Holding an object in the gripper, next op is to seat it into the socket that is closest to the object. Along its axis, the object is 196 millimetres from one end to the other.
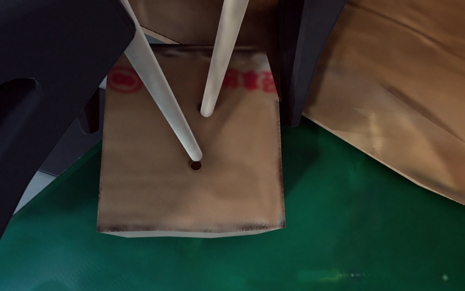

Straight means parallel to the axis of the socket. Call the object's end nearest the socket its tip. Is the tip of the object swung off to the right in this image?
Yes.
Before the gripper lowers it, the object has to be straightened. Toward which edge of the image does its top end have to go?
Right
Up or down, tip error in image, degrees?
Down 2°
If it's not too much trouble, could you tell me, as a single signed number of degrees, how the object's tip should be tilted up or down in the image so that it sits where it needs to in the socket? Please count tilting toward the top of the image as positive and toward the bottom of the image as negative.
+2°
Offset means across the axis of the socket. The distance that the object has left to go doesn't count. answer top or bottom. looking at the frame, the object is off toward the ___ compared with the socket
top
